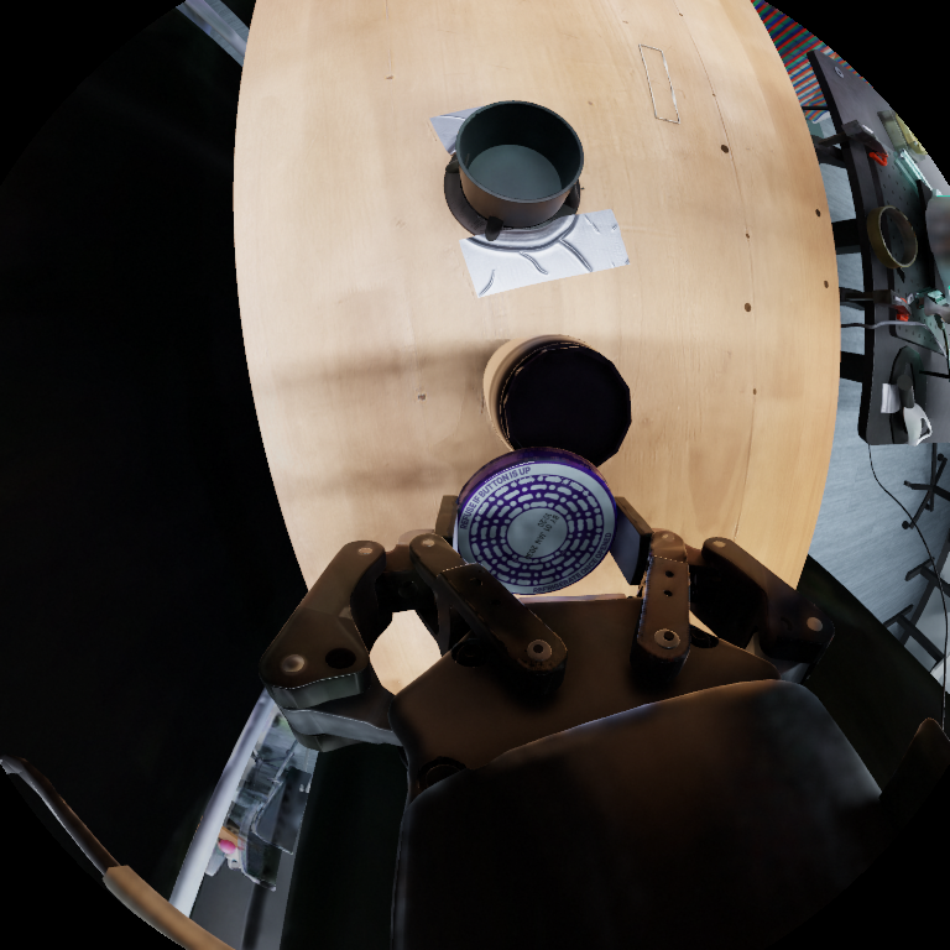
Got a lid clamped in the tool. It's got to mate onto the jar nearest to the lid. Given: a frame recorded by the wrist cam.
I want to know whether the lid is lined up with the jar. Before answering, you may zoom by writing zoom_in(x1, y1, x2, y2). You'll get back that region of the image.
zoom_in(250, 260, 750, 760)
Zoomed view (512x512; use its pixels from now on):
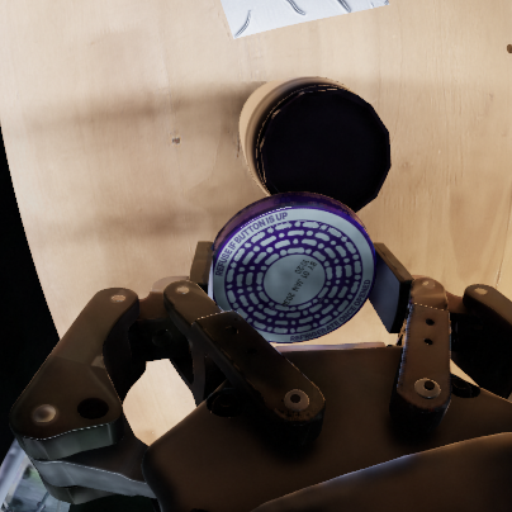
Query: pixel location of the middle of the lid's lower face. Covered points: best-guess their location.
(291, 269)
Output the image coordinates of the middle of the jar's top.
(329, 157)
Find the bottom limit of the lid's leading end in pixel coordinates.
(285, 330)
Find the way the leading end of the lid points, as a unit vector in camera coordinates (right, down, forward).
[0.00, -0.45, 0.89]
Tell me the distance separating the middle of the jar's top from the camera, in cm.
17.2 cm
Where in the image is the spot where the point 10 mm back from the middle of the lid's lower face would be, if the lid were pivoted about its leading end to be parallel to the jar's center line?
(295, 281)
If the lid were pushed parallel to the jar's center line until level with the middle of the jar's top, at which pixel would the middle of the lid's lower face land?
(283, 243)
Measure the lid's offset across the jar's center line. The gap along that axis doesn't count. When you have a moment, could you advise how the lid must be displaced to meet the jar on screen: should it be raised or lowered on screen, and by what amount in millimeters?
Raised, 40.0 mm
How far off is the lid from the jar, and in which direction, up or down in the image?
40.0 mm down
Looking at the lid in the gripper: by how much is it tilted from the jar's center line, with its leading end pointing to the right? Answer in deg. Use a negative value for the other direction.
0
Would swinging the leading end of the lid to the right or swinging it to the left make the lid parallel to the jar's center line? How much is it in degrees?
0 degrees
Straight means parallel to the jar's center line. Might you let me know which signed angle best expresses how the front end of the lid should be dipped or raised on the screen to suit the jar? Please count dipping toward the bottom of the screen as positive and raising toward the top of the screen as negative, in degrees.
+7°
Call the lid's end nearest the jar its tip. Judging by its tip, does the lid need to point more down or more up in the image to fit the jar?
down
